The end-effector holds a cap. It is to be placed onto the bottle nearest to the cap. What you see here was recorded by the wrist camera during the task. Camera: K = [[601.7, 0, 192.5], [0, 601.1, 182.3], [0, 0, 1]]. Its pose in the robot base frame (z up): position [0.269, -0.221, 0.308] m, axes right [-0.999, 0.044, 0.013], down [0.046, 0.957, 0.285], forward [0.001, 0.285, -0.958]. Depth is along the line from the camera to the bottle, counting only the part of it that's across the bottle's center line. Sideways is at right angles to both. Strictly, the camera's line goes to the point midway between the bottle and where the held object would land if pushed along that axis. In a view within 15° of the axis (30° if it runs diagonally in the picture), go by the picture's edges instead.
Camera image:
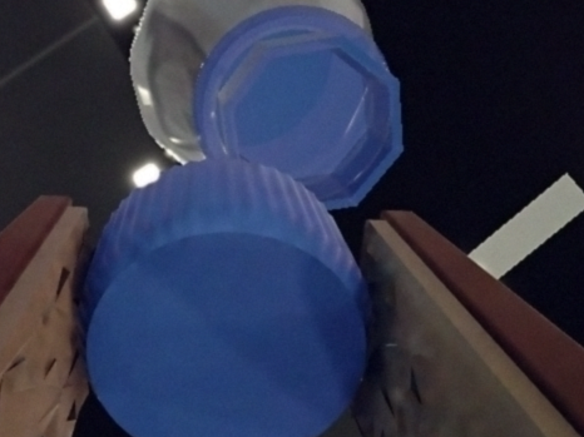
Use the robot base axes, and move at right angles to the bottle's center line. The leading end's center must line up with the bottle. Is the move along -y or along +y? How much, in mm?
-y, 15.0 mm
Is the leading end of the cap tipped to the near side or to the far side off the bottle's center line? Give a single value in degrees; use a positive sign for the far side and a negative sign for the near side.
-3.4
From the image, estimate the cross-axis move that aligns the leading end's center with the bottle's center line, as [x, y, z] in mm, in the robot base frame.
[-13.7, -15.0, 0.0]
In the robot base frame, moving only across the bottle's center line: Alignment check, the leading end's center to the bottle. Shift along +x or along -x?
-x
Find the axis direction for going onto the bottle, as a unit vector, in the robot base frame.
[0.00, 0.00, -1.00]
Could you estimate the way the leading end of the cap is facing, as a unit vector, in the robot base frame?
[-0.02, -0.07, -1.00]
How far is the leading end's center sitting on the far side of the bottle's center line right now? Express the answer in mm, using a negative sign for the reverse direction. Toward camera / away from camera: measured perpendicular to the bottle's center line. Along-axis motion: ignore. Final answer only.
9.0
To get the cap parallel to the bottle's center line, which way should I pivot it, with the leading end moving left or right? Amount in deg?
left, 2.7°
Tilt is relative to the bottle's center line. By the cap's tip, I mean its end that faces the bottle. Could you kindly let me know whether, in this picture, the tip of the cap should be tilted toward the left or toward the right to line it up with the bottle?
The tip should be tilted toward the left.
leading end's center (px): [220, 275]
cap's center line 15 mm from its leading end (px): [225, 351]
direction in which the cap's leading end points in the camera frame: [0.01, -0.35, 0.94]
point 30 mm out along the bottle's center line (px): [385, 200]
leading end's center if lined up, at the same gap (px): [335, 150]
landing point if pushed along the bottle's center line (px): [215, 239]
